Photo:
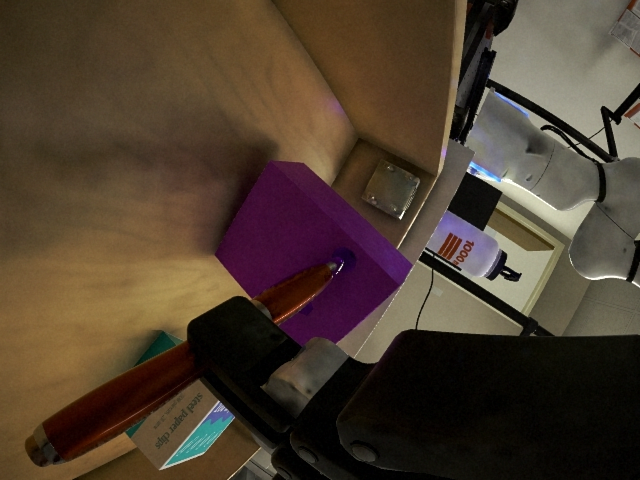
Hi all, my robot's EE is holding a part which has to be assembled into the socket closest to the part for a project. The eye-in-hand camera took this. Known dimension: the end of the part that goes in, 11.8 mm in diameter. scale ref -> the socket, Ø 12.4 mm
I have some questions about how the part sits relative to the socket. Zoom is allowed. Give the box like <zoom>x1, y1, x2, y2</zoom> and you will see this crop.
<zoom>270, 200, 370, 300</zoom>
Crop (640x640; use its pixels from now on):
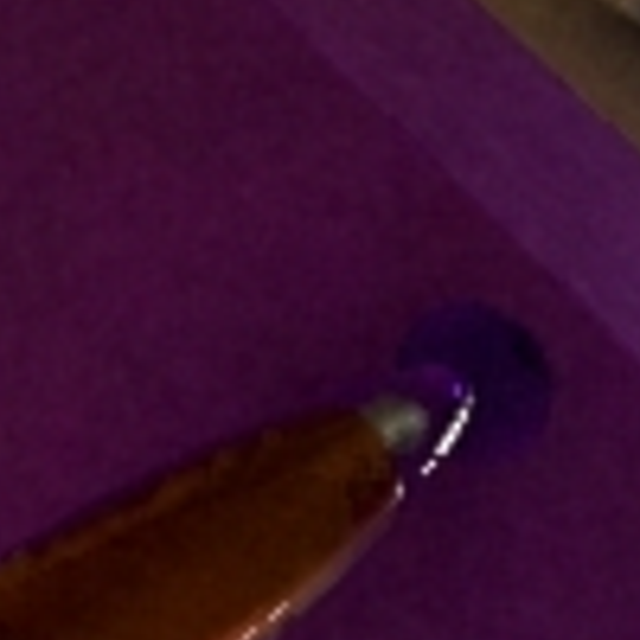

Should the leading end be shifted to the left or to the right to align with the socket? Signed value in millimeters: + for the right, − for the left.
0.7

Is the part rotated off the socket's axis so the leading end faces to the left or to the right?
right

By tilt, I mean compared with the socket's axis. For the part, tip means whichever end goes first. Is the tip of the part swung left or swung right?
It's swung right.

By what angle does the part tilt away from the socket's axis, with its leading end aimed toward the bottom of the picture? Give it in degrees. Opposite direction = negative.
-7
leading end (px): [452, 391]
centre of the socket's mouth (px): [471, 385]
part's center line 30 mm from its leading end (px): [200, 559]
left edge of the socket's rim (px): [393, 375]
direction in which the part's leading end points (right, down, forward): [0.55, -0.28, 0.78]
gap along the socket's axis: 2.1 mm
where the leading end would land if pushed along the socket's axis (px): [462, 384]
